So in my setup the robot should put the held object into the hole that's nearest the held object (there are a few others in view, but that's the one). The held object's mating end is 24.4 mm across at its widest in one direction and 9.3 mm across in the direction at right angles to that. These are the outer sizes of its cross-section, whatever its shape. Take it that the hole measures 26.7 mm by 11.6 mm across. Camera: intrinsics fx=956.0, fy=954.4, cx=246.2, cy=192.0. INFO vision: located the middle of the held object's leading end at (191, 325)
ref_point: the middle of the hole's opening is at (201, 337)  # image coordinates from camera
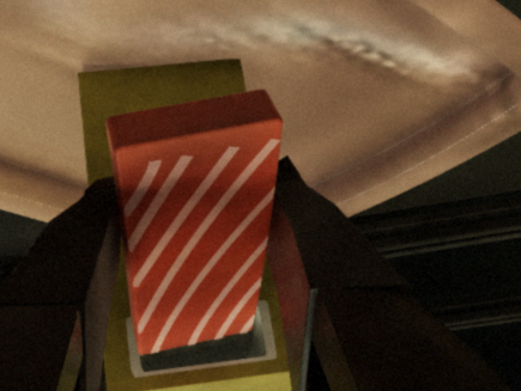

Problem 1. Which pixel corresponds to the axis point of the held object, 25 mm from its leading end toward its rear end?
(192, 276)
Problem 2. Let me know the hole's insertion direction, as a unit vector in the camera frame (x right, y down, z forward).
[-0.06, 0.46, 0.88]
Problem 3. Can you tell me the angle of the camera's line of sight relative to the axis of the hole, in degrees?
19
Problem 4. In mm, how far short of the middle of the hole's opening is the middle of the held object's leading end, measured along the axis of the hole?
3.1 mm
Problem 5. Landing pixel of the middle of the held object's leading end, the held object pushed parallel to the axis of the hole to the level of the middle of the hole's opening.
(191, 330)
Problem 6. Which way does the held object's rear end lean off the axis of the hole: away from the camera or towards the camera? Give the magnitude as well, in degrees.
2° away
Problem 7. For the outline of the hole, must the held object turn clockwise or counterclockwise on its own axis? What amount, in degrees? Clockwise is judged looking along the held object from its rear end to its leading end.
6° clockwise
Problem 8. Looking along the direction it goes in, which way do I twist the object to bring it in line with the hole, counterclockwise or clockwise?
Twist it 6° clockwise.
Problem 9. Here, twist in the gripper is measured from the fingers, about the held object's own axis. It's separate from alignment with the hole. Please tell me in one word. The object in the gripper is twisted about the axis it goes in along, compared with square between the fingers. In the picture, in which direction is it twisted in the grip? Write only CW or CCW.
CCW
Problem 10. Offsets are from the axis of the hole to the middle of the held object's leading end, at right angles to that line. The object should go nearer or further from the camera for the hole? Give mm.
Nearer, 1.5 mm.
